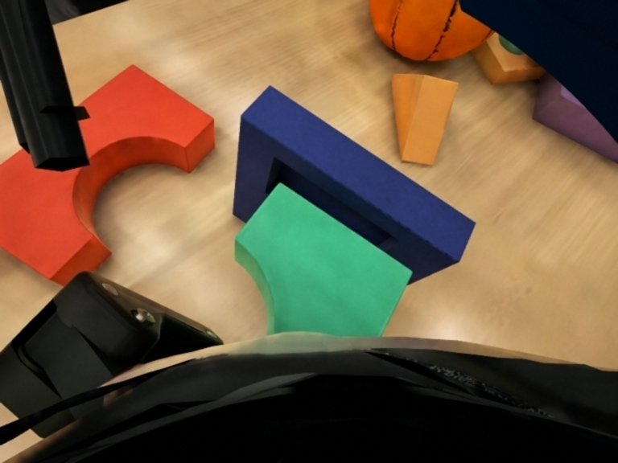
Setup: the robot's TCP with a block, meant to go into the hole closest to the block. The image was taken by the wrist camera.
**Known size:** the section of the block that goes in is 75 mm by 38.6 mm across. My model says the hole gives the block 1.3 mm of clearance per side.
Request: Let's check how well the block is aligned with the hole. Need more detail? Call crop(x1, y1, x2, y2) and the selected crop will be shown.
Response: crop(190, 70, 570, 450)
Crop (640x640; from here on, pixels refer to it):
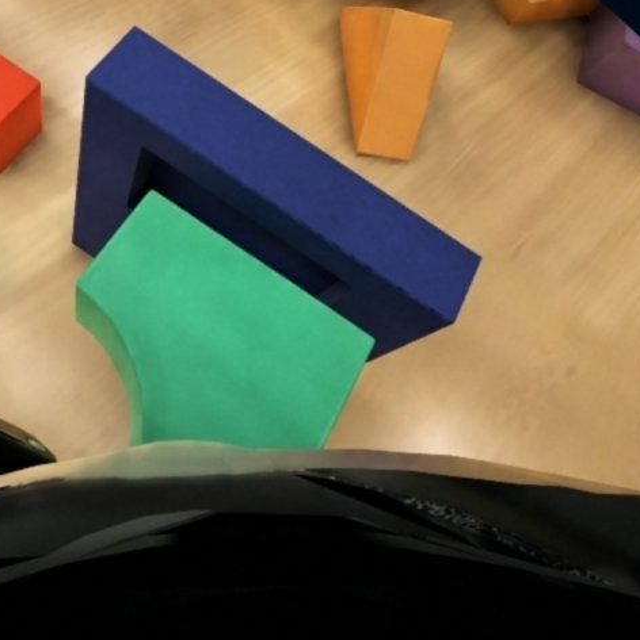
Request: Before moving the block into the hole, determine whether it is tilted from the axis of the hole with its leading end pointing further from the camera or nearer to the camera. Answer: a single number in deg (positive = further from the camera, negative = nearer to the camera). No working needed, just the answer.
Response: -2.6
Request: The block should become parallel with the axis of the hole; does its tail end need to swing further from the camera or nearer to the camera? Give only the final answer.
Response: Nearer
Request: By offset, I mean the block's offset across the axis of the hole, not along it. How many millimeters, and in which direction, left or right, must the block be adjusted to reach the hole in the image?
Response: 11.4 mm, left
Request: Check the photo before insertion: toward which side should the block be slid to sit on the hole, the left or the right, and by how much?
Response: The left, 11.4 mm
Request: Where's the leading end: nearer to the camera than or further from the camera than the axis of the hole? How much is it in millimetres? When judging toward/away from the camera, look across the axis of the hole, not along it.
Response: Nearer, 12.6 mm
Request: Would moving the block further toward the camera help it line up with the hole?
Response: No
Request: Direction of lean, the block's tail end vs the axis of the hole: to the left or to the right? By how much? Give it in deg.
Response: Left, 0.5 degrees
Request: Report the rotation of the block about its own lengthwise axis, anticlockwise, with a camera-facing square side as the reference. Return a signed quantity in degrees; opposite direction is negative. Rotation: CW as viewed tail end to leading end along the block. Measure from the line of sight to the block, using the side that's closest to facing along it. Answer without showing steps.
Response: -3.8
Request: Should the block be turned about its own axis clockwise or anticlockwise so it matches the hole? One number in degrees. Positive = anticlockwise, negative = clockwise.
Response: 0.1
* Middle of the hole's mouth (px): (229, 243)
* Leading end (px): (246, 282)
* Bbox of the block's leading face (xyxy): [138, 185, 378, 363]
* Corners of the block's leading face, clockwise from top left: (153, 185), (378, 338), (323, 363), (138, 236)
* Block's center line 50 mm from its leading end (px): (155, 422)
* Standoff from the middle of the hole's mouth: 15.1 mm
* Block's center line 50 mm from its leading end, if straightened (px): (157, 422)
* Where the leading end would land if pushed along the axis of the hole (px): (269, 246)
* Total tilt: 2.6 degrees
